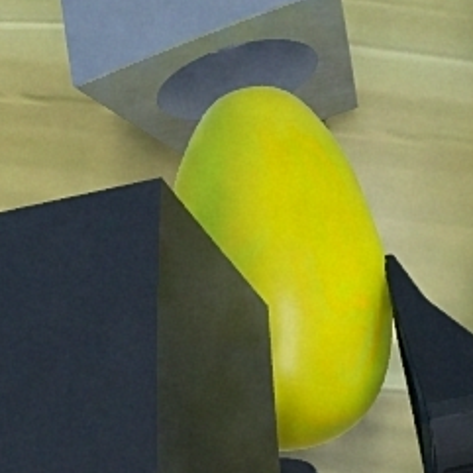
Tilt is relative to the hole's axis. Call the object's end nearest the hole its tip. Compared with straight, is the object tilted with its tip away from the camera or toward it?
It's tilted with its tip away from the camera.

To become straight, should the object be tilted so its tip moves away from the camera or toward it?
It should be tilted so its tip moves toward the camera.

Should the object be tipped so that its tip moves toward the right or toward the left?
Its tip should move toward the left.

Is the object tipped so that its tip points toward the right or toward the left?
Its tip points toward the right.

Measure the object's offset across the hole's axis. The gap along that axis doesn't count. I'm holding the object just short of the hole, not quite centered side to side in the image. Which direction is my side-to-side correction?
Leftward.
